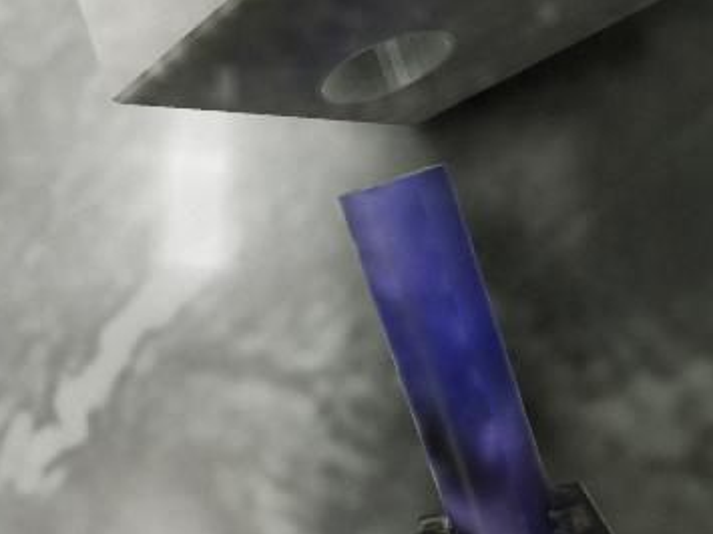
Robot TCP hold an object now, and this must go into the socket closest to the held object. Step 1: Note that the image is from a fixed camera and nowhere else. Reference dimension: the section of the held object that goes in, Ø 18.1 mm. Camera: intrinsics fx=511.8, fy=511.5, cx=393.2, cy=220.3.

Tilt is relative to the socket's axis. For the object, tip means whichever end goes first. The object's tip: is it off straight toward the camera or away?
Toward, by 8.3°.
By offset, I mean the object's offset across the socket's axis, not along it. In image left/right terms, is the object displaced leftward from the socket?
Yes
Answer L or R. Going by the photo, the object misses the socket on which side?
L
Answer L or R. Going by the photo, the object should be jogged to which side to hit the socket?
R
